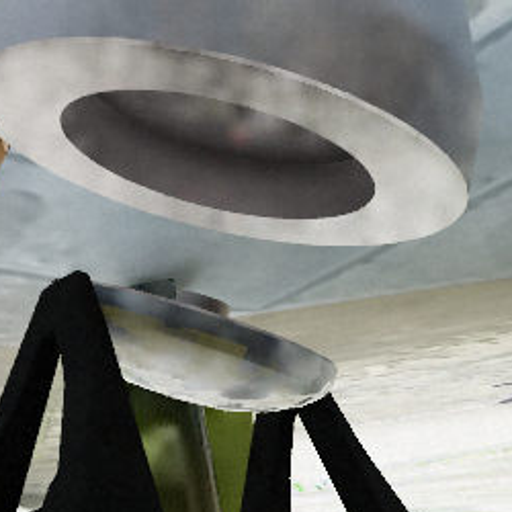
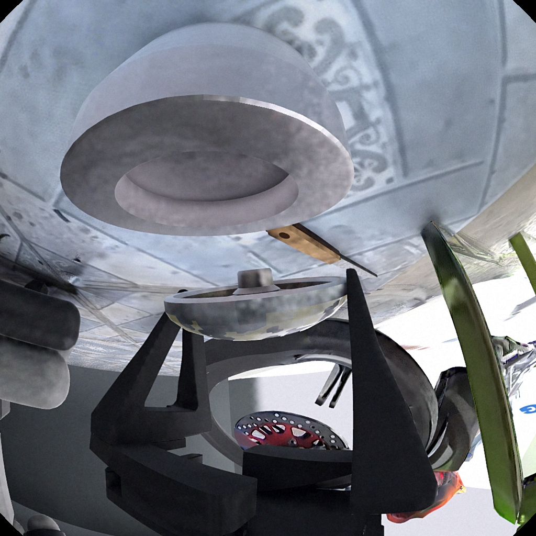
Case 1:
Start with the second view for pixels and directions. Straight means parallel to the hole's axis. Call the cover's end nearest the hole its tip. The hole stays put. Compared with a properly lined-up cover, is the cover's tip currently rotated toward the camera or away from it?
The tip is rotated 6° toward the camera.
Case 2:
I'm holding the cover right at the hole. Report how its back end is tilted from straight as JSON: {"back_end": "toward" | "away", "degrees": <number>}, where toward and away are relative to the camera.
{"back_end": "away", "degrees": 6}
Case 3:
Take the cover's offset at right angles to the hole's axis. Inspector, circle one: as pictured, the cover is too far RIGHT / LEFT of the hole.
Right
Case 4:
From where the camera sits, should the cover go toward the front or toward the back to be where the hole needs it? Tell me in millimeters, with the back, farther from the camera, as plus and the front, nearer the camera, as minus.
-2.0 mm
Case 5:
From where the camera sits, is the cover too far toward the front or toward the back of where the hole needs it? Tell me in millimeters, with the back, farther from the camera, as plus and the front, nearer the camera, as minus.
+2.0 mm
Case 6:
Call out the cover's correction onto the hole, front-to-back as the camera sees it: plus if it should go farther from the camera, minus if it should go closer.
-2.0 mm
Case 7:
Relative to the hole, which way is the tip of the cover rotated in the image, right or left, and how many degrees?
Left, 4 degrees
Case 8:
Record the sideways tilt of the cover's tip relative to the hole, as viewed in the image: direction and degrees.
Left, 4°
